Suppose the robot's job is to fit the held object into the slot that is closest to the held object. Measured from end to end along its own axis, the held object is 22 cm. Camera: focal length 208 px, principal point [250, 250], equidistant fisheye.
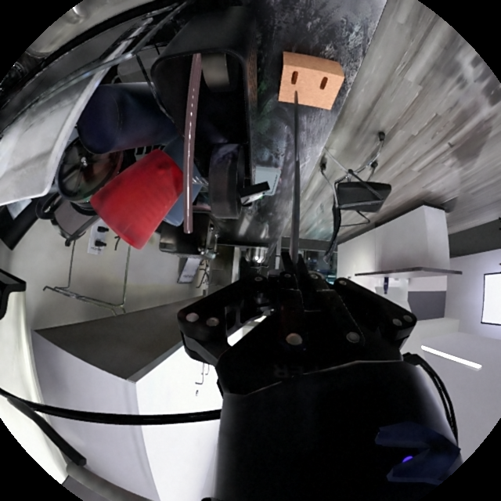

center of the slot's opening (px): [294, 77]
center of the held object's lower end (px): [295, 92]
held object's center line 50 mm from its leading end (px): [296, 121]
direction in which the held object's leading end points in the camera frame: [0.09, -0.99, 0.13]
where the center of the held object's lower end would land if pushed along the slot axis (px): [294, 79]
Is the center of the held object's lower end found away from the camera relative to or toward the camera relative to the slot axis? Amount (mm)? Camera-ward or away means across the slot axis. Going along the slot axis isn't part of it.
away, 2.0 mm
